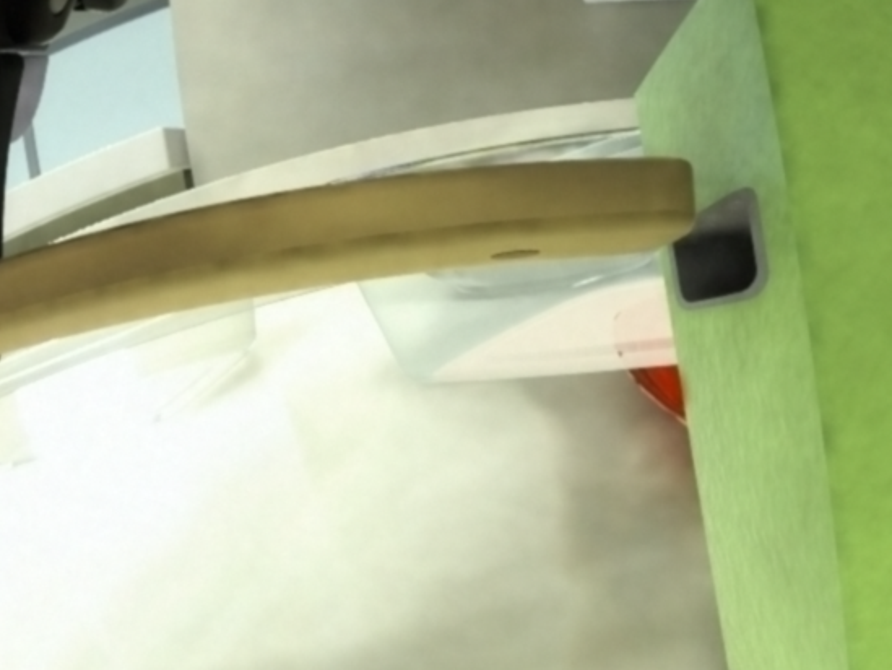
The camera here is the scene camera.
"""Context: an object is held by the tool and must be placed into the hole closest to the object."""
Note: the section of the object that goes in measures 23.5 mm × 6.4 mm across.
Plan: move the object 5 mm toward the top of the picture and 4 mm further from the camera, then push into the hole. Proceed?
No. That move goes the wrong way. Swing the object's tail end 6 degrees toward the bottom of the picture and 3 degrees further from the camera, pivoting on its leading end. Move the object 5 mm toward the bottom of the picture and 4 mm further from the camera. Then guide it straight in.
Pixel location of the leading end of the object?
[671, 211]
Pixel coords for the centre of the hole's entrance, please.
[708, 258]
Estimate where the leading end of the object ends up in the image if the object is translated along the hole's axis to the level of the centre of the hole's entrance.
[714, 207]
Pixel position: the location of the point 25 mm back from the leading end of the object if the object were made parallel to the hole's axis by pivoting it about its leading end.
[406, 257]
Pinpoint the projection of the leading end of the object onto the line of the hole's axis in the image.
[667, 263]
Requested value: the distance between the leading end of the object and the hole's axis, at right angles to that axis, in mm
6 mm
